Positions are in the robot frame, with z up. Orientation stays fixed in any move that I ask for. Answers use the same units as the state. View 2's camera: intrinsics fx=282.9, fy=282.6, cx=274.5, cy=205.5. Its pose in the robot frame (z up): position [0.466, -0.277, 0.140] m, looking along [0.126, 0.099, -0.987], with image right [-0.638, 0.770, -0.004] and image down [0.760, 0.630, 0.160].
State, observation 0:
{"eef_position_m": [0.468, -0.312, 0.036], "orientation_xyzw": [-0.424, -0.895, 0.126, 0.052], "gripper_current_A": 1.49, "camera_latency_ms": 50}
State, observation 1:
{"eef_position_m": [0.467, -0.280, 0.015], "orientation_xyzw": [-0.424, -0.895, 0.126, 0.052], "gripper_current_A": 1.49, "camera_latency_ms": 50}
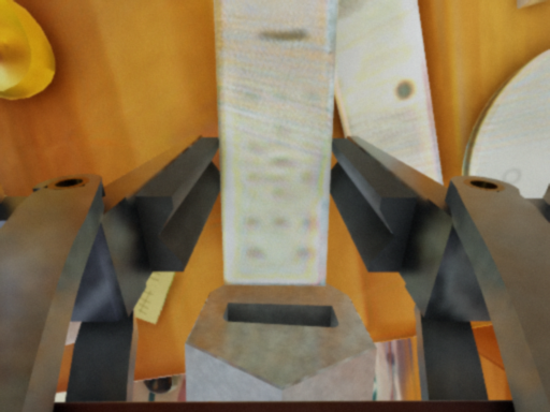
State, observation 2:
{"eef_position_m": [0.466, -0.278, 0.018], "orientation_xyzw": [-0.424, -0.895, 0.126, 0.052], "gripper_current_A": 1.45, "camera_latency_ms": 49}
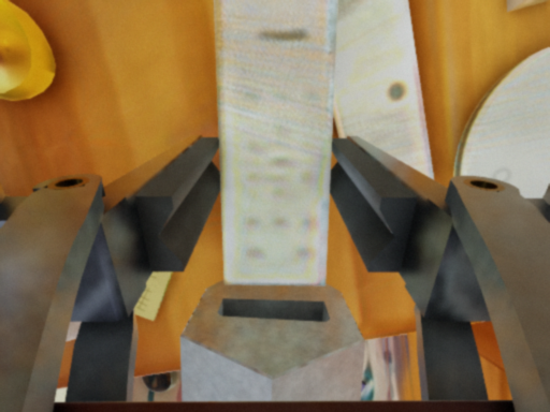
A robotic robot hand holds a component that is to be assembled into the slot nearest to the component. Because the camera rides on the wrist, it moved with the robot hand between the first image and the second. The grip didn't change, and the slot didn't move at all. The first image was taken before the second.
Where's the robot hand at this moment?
[0.466, -0.278, 0.018]
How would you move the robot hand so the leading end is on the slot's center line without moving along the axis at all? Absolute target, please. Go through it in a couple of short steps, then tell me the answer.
Now at [0.466, -0.278, 0.018]
Move by [0.000, 0.000, 0.008]
x: 0.466 + 0.000 = 0.466
y: -0.278 + 0.000 = -0.278
z: 0.018 + 0.008 = 0.026
Final answer: [0.466, -0.278, 0.026]
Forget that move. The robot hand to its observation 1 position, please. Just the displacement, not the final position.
[0.001, -0.002, -0.003]
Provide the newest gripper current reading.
1.45 A
